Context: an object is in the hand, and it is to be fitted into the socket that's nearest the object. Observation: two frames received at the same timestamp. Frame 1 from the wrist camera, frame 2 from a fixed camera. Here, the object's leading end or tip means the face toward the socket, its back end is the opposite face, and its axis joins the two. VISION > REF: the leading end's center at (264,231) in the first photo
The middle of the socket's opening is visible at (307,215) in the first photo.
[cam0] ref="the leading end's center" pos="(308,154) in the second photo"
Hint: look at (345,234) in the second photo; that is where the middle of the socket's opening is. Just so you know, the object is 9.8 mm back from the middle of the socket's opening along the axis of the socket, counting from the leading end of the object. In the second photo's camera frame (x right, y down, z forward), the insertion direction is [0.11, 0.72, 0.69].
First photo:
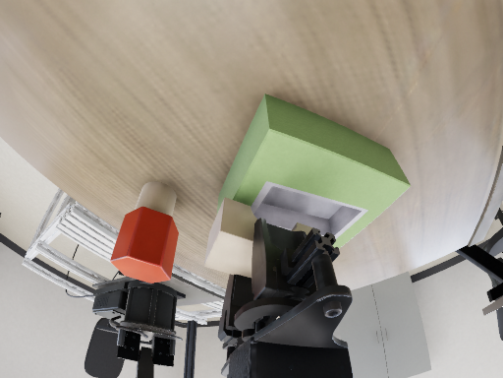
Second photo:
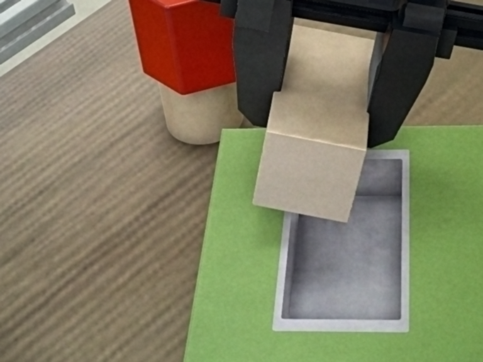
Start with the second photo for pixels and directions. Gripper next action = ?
Tilt the object's back end 14° to the left and 5° toward the viewer, pivoting on its leading end. Move the object 10 mm to the right and 28 mm toward the viewer. Then slide it straight in.
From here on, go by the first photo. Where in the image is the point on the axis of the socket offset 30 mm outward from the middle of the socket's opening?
(315,256)
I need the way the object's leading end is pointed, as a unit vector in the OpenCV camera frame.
[0.01, -0.53, 0.85]
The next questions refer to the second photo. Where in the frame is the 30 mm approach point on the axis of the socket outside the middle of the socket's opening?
(340,164)
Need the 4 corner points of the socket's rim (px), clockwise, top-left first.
(296,159), (402,158), (400,319), (281,318)
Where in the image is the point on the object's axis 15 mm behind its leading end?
(316,116)
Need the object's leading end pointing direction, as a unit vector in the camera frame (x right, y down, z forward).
[-0.14, 0.78, 0.61]
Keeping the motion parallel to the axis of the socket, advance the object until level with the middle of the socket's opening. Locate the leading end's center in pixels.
(310,175)
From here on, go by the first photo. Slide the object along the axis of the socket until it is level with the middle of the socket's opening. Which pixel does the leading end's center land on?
(263,218)
